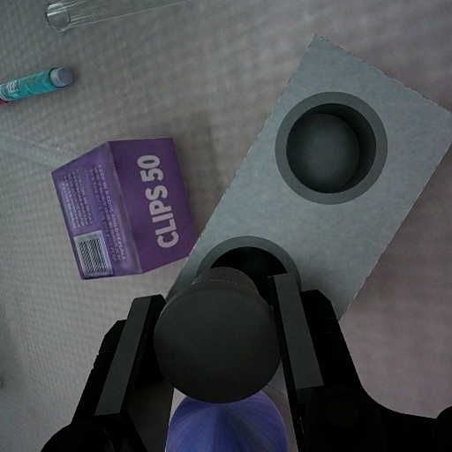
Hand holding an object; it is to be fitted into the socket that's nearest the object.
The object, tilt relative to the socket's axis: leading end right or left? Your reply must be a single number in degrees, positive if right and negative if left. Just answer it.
+1

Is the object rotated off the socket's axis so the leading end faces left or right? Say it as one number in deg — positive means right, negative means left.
+1

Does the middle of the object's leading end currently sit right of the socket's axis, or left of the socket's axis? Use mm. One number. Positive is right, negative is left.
-7.1

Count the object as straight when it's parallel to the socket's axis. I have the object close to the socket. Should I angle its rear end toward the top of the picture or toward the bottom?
Top

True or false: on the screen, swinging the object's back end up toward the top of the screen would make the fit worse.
False

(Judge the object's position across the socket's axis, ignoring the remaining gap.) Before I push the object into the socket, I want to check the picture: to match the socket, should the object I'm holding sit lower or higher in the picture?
higher

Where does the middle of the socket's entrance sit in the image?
(247, 289)

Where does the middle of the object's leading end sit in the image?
(223, 299)

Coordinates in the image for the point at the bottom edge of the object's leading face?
(224, 331)

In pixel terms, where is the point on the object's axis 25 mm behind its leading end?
(217, 343)

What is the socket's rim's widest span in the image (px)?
86 px

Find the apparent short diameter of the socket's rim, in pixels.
84 px

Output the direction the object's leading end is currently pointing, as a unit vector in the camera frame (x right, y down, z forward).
[0.06, -0.25, 0.97]

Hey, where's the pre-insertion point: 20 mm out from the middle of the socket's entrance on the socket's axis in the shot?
(248, 308)

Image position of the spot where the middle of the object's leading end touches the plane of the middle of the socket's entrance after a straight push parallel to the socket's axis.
(224, 297)
